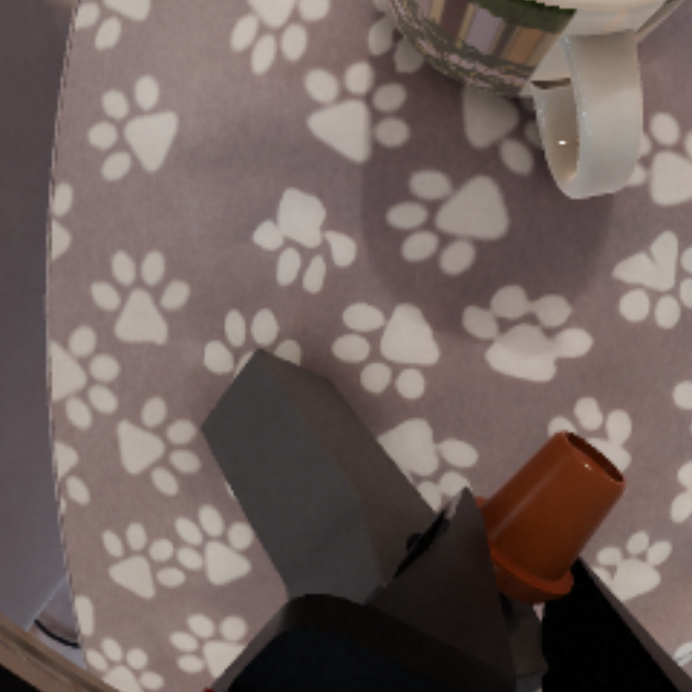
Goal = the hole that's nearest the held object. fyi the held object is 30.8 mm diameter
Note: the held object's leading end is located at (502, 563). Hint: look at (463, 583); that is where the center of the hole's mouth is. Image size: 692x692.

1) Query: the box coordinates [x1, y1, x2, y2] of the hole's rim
[406, 533, 518, 637]
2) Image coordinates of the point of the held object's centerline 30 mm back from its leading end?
(587, 465)
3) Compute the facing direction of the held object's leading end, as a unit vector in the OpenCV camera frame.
[-0.61, 0.78, 0.16]
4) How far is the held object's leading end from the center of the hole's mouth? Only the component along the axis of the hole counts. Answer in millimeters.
9 mm
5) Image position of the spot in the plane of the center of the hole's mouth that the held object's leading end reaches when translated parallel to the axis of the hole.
(477, 589)
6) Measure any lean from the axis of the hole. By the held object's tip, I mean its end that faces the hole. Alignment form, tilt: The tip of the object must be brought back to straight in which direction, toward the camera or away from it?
The tip must be brought back 5.6° toward the camera.
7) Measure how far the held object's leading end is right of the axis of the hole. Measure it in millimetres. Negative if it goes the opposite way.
3
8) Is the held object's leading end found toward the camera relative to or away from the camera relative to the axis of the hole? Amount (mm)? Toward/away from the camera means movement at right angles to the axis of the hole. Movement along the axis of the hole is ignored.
Away, 4 mm
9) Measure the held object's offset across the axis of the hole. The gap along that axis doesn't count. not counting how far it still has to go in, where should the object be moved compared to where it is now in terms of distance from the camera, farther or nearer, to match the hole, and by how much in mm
nearer, 4 mm
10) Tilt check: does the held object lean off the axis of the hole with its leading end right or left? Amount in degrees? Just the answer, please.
Right, 1.4 degrees
